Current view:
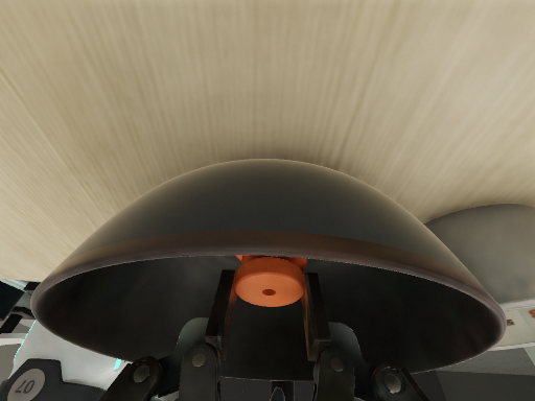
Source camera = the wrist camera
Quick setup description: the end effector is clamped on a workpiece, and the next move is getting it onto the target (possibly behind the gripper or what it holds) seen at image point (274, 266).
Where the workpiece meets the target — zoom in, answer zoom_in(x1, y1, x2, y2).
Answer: zoom_in(210, 210, 330, 330)
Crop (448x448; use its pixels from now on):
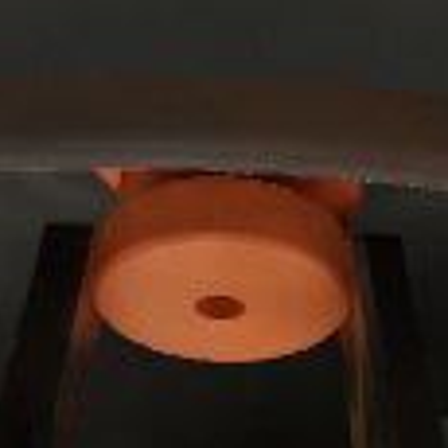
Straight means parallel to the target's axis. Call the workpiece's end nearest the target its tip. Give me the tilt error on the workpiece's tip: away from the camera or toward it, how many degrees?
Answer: Away from the camera, 4°
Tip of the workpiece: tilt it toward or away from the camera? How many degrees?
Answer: Toward, 4°
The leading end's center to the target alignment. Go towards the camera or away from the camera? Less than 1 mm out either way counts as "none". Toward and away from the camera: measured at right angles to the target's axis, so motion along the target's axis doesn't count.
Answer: towards
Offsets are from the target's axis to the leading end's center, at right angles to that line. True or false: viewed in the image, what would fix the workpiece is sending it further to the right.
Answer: True
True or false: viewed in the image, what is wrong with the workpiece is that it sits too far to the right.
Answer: False
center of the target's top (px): (238, 212)
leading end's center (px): (222, 243)
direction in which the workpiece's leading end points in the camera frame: [0.04, -0.67, 0.74]
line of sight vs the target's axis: 62 deg
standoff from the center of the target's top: 3.6 mm
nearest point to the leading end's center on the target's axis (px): (238, 235)
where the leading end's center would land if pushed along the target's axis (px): (223, 220)
